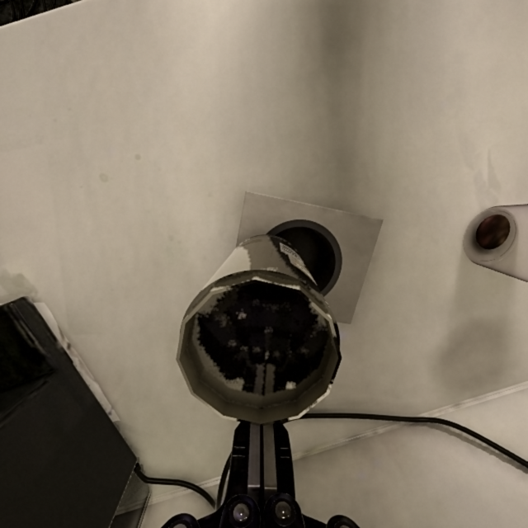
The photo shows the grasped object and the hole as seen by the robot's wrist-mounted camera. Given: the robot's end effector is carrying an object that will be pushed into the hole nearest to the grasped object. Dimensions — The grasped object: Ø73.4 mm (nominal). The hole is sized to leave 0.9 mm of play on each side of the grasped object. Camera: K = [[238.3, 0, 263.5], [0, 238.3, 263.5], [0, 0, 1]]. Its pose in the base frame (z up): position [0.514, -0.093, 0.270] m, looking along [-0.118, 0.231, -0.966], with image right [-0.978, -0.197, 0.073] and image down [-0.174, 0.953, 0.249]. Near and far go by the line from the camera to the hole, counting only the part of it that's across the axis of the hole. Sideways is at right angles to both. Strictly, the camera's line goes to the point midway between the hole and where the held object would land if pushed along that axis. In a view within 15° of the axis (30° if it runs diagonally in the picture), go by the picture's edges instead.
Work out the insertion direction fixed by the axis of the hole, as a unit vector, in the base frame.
[0.00, 0.00, -1.00]

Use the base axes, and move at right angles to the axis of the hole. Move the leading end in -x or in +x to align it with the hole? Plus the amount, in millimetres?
31.1 mm -x

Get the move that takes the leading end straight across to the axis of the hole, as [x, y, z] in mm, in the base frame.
[-31.1, -11.8, 0.0]

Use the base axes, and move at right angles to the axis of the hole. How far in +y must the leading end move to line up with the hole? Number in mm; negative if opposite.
-11.8

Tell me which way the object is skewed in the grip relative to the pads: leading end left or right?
Right

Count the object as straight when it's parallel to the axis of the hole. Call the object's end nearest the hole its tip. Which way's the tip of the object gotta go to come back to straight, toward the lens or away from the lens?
Toward

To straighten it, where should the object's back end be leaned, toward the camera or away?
It should be leaned away from the camera.

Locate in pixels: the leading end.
(265,272)

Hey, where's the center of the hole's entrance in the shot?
(298,265)

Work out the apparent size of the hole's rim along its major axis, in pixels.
77

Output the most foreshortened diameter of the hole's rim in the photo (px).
72

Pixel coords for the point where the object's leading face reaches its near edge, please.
(246,239)

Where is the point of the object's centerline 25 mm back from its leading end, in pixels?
(264,281)

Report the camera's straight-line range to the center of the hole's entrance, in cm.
23.7 cm

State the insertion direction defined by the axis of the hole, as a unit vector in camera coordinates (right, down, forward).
[-0.07, -0.25, 0.97]

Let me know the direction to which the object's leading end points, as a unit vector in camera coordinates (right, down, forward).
[0.03, -0.24, 0.97]

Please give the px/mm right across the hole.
1.0

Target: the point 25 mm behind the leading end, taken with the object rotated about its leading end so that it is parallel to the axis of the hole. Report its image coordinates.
(267,281)

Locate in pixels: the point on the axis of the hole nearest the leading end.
(299,266)

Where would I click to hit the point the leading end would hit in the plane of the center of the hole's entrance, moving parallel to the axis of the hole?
(264,271)

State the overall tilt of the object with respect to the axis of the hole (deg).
6
